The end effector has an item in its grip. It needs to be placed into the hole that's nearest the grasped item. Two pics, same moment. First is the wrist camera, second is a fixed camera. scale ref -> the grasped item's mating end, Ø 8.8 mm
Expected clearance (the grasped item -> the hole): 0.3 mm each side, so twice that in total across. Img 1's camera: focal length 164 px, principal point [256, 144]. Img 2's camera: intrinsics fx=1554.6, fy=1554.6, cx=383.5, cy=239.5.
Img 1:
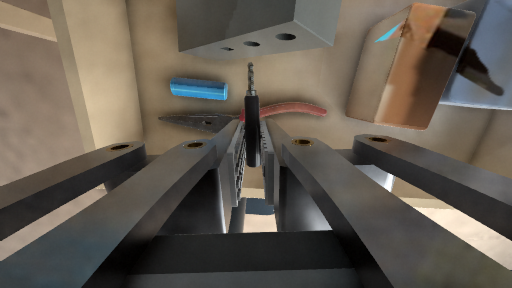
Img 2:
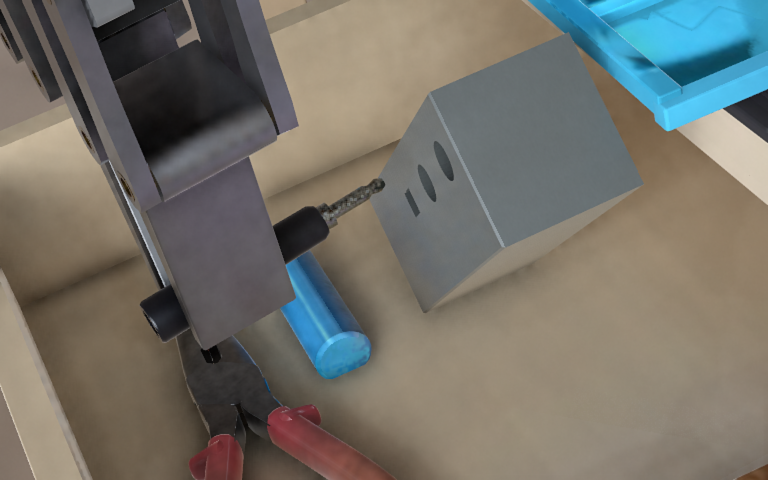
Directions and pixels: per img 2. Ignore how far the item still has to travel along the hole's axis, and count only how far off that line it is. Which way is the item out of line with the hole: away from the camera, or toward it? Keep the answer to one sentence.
It is out of line toward the camera.
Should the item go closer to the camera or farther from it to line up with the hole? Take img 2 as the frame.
Farther
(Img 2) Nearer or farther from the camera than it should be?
nearer
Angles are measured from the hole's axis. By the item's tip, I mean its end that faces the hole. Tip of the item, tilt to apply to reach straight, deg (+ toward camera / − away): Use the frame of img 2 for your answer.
2°
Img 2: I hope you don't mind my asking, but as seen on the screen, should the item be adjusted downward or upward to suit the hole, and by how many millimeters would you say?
Downward, 4.4 mm
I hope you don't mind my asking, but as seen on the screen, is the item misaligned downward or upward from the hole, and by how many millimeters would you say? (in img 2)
Upward, 4.4 mm
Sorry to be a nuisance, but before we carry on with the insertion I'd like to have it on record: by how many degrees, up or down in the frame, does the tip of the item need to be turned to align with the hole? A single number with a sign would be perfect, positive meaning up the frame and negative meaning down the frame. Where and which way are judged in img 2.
-7°
